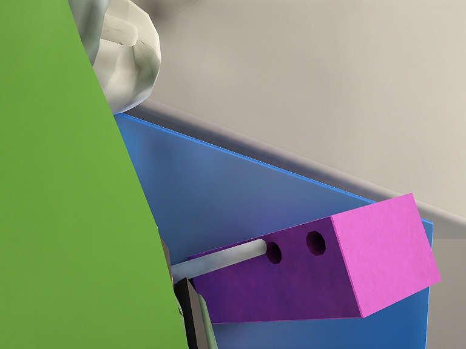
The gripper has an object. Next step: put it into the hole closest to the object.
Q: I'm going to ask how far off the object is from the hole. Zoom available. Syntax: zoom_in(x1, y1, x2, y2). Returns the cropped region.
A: zoom_in(190, 190, 290, 290)
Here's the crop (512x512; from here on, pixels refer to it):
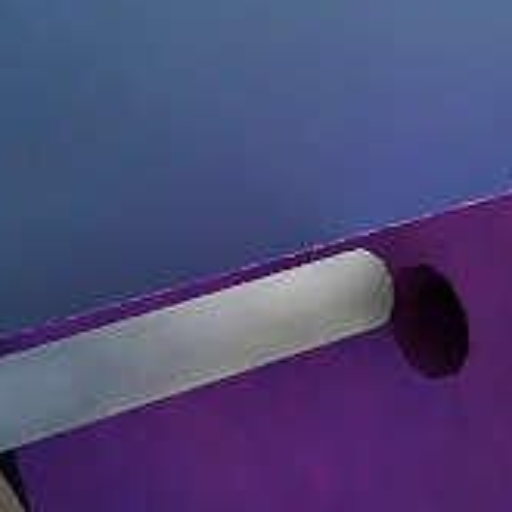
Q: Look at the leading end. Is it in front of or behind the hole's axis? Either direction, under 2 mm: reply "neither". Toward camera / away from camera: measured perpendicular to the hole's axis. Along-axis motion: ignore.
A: Behind
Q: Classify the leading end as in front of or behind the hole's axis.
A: Behind
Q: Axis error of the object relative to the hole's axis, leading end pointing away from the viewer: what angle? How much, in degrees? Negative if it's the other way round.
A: -1
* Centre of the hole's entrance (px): (428,322)
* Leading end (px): (374,285)
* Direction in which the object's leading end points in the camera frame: [0.82, -0.16, 0.56]
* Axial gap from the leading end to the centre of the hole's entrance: 1.2 mm
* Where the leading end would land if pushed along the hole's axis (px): (387,281)
